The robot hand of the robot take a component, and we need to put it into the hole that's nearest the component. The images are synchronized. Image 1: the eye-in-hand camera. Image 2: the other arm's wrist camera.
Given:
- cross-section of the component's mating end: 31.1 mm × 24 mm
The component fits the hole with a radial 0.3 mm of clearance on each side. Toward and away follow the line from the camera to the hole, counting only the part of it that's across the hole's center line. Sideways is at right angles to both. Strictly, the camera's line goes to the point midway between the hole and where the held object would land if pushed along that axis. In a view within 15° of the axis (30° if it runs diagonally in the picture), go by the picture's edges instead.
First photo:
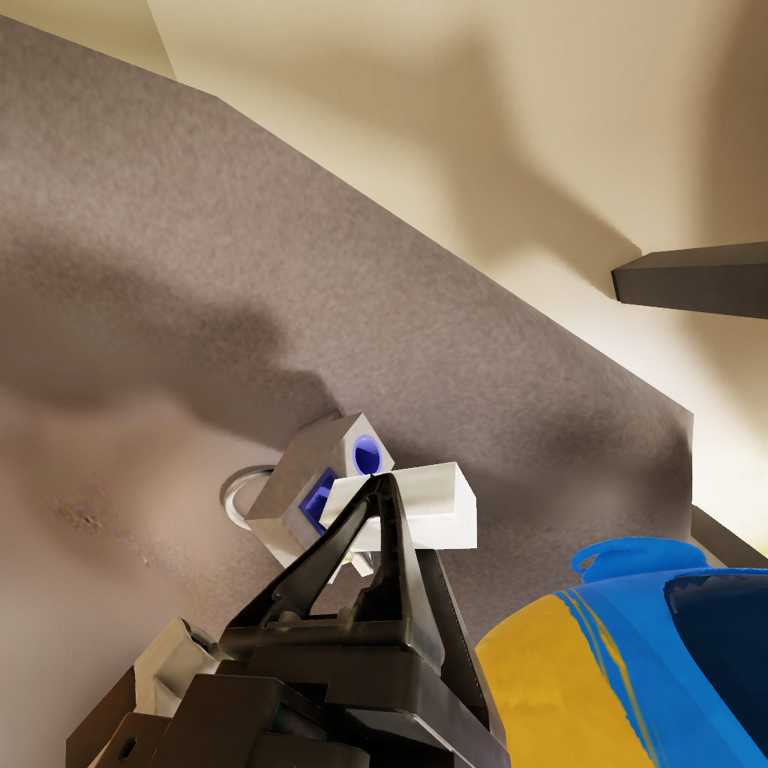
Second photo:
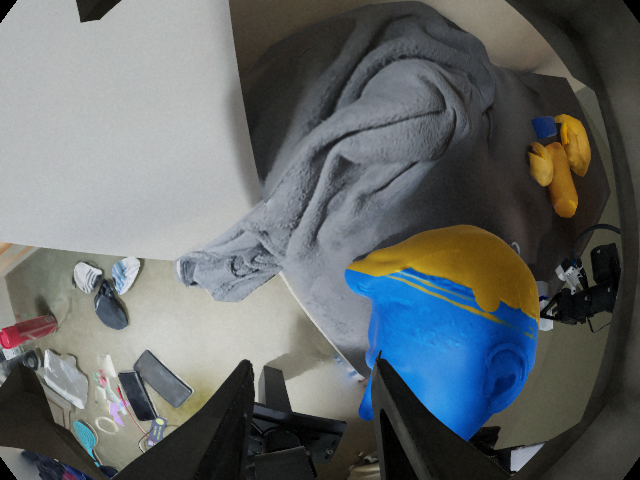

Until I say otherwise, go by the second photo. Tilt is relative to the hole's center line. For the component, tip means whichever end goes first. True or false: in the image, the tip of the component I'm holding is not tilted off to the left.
True

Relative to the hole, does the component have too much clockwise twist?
No.

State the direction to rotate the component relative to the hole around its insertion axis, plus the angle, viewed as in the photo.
clockwise, 13°

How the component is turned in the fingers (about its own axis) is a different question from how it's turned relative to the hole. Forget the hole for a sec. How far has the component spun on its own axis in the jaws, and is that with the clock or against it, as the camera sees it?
6 degrees against the clock

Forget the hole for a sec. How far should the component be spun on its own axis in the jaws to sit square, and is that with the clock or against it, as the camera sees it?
6 degrees with the clock
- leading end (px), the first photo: [343, 514]
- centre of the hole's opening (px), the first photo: [333, 510]
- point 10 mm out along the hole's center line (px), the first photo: [346, 509]
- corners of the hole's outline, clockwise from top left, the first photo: [330, 473], [358, 512], [338, 549], [305, 507]
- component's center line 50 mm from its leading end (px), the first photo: [432, 509]
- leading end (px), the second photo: [543, 302]
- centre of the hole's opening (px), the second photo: [541, 298]
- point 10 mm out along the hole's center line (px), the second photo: [541, 302]
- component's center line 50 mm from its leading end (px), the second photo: [545, 322]
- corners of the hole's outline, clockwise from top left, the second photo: [534, 299], [542, 295], [547, 297], [539, 301]
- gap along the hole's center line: 12.3 mm
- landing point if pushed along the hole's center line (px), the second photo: [542, 298]
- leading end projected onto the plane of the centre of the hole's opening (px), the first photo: [327, 515]

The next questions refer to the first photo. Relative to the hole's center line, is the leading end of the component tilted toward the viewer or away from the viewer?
toward
